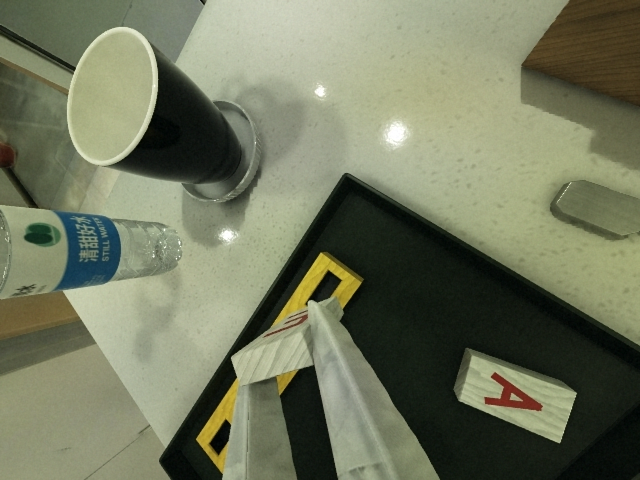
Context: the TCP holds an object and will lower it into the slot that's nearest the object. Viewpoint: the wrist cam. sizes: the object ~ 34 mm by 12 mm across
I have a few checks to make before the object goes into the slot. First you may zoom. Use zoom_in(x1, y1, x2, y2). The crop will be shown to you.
zoom_in(230, 210, 400, 380)
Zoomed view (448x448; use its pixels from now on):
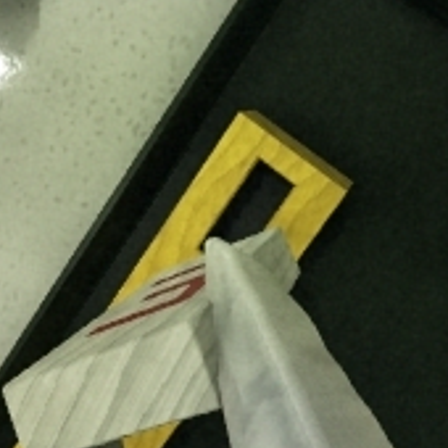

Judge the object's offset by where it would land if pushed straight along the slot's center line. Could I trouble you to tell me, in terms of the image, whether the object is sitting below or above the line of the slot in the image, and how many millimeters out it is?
Below, 4.2 mm

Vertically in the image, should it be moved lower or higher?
Higher

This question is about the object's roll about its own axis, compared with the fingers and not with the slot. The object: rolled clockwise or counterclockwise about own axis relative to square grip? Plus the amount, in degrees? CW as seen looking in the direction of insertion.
clockwise, 13.5°

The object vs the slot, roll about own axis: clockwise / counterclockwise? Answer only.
clockwise

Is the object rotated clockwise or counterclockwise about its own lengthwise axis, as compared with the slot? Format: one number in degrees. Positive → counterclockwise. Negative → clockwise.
-30.8
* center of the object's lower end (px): (227, 272)
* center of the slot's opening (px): (244, 218)
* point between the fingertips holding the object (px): (152, 329)
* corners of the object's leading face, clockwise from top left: (159, 271), (281, 224), (302, 273), (177, 318)
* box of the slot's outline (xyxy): [194, 156, 296, 279]
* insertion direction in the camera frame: [0.30, 0.02, 0.95]
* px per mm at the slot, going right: 3.1
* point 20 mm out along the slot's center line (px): (222, 234)
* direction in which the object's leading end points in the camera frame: [0.30, 0.02, 0.95]
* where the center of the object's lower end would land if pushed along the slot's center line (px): (266, 234)
